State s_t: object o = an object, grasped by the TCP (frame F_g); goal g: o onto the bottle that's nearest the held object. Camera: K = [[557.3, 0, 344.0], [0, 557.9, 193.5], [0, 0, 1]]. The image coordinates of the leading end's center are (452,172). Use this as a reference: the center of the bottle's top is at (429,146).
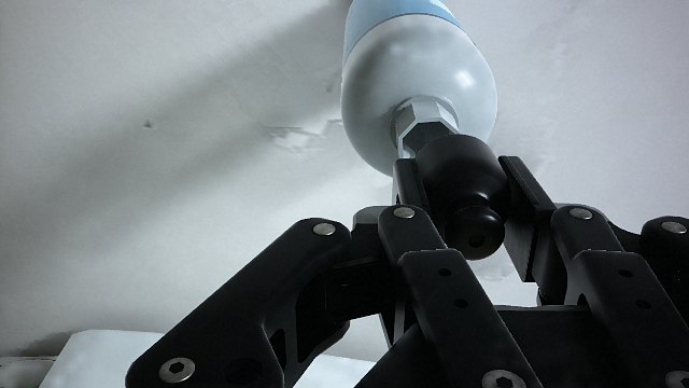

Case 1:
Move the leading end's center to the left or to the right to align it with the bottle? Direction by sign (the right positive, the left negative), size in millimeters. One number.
-5
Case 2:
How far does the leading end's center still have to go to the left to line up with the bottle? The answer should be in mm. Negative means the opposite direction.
5
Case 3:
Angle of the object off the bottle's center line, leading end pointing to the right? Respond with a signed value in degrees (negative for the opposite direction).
-0.4
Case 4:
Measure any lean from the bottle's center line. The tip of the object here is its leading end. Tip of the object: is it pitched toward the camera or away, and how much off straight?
Toward, 1.7°
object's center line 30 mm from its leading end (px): (471,226)
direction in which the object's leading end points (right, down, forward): [0.00, -0.51, 0.86]
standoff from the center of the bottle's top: 21 mm
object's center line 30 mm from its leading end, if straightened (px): (469,223)
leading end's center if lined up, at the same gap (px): (436,174)
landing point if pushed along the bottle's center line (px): (443,145)
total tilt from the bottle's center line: 1.8°
